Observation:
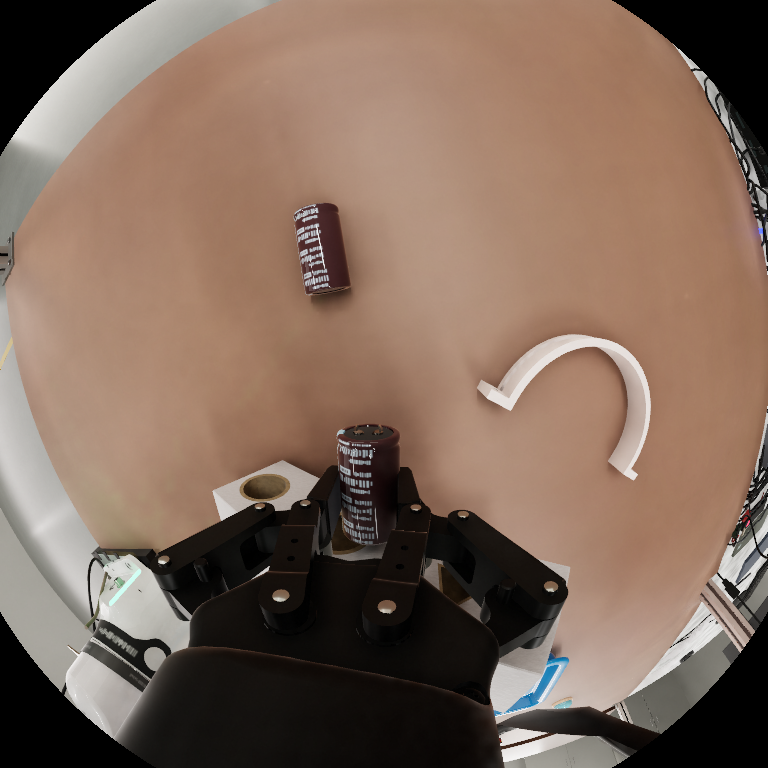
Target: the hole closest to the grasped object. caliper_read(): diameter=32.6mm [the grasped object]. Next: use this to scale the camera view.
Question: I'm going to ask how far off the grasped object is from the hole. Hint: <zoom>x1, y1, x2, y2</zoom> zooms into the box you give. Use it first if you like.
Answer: <zoom>260, 380, 490, 610</zoom>
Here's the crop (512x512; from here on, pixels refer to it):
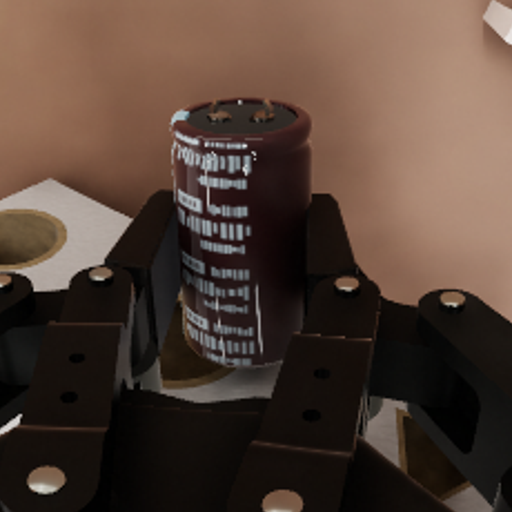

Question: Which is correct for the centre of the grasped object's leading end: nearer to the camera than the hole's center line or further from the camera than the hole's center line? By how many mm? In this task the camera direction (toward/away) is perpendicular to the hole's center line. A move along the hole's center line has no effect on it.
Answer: nearer, 6.2 mm

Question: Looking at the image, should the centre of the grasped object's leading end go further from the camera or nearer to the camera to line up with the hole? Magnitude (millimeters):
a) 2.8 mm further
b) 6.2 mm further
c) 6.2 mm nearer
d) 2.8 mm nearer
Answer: b

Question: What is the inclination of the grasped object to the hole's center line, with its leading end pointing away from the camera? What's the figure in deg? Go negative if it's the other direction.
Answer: -5

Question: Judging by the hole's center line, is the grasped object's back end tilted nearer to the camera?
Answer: no

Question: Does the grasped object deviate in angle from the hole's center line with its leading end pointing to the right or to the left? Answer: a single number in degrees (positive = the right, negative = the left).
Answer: 0
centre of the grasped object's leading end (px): (247, 332)
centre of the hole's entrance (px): (177, 338)
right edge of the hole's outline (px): (240, 336)
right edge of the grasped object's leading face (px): (308, 328)
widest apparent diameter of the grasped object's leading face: 124 px
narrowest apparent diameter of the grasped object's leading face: 70 px
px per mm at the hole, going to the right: 3.7
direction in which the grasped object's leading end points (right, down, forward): [0.01, 0.99, 0.15]
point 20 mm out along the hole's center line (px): (173, 281)
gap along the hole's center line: 6.5 mm
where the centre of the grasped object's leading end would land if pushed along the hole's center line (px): (247, 350)
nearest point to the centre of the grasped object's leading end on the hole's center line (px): (176, 320)
